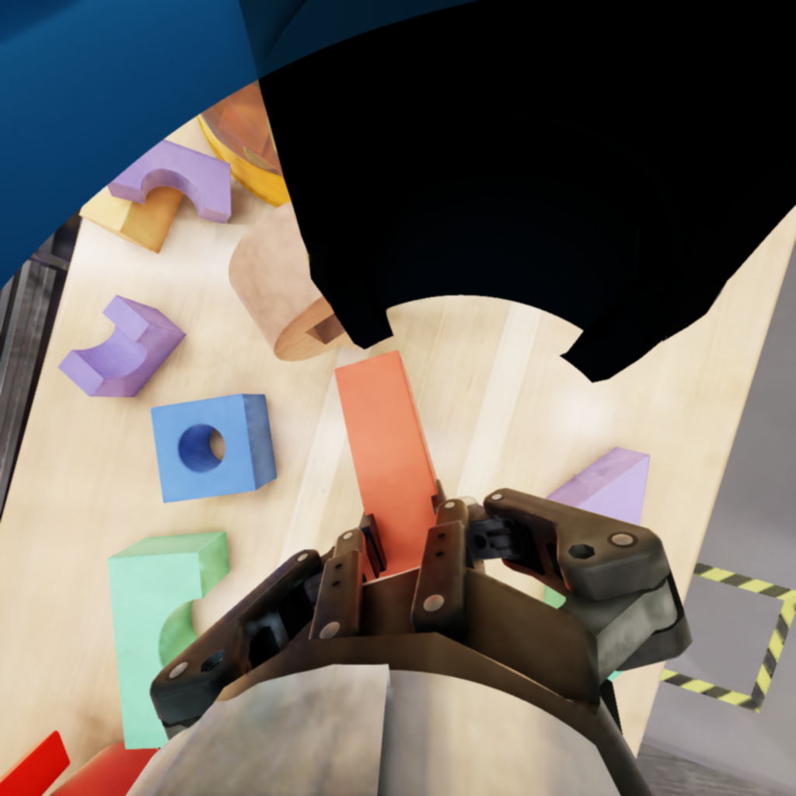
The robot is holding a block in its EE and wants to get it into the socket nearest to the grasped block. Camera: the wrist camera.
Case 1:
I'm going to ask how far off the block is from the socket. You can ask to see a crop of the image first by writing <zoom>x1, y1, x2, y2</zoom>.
<zoom>230, 220, 640, 630</zoom>
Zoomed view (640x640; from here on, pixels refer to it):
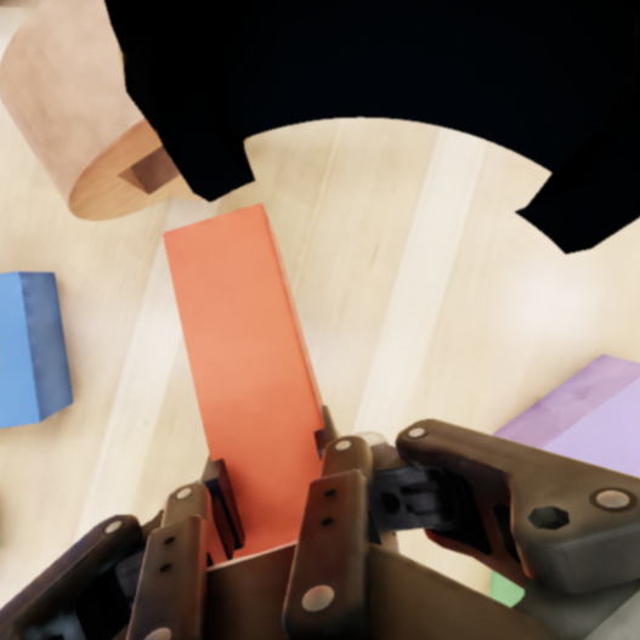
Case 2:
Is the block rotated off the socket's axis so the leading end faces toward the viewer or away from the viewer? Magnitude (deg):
14° away
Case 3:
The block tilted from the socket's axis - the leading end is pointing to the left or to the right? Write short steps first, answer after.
Leading end at [223, 233]
50 mm back along its center line: [256, 361]
If it were straight, that would be at [294, 344]
The difference has a component of 39.5 px to the left
At about 2.73 px/mm, that's 39.5 / 2.73 = 14.5 mm
Its back end leans asin(14.5 / 50) = 17° that way, so its leading end points to the right
Answer: Right
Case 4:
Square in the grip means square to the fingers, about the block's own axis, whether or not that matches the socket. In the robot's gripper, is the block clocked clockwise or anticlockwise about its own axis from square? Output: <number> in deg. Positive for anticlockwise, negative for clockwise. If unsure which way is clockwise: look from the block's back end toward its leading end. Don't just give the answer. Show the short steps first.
Across its leading end, its midline runs from [178, 247] to [269, 219]
Square in the fingers, that would run from [178, 247] to [269, 219]
So it's rolled about 0°
Answer: 0
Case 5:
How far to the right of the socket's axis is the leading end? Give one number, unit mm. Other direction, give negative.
-0.6
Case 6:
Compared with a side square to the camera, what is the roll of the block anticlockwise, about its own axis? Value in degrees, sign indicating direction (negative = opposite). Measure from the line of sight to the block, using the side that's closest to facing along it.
+8
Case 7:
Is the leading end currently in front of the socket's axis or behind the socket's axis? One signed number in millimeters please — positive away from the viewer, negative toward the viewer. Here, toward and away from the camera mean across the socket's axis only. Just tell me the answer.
-0.5
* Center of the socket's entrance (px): [177, 158]
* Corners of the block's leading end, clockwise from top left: [161, 232], [262, 201], [275, 235], [192, 260]
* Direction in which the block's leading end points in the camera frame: [-0.25, -0.93, 0.26]
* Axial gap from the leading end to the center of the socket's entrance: 34.4 mm
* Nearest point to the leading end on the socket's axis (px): [225, 233]
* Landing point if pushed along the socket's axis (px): [175, 158]
